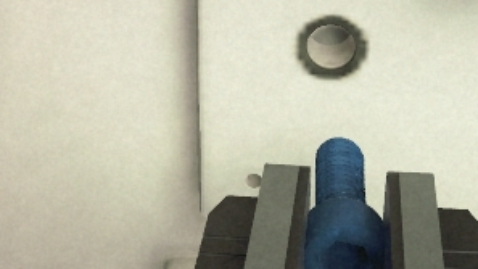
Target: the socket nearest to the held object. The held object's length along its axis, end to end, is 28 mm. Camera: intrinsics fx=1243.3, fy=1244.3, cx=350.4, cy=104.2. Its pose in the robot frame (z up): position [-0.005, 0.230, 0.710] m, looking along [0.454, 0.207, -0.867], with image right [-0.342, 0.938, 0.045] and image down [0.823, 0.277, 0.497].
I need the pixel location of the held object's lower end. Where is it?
(339, 157)
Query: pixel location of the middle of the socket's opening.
(331, 48)
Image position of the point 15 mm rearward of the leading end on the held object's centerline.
(342, 211)
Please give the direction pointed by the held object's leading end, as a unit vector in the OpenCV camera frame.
[-0.04, -0.50, 0.86]
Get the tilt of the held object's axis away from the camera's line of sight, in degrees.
33
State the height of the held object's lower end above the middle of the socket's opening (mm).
33.1
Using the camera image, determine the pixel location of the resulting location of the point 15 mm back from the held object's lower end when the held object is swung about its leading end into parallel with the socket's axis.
(343, 210)
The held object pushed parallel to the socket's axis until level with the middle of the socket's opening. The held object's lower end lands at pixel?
(333, 62)
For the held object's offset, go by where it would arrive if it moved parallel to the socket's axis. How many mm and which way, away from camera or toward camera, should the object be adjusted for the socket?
2.9 mm toward the camera.
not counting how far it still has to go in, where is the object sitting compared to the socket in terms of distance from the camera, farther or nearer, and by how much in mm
farther, 2.9 mm
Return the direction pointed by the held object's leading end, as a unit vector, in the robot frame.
[-0.01, 0.01, -1.00]
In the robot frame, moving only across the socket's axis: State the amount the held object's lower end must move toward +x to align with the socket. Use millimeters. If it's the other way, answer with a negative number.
-2.6
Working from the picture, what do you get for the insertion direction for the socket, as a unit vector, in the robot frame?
[0.00, 0.00, -1.00]
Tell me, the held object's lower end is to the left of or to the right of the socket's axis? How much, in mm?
0.2 mm right
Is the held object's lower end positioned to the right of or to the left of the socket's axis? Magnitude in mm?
0.2 mm right
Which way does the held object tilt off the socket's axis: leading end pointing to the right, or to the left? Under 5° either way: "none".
none
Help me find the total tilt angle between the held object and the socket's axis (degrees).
1
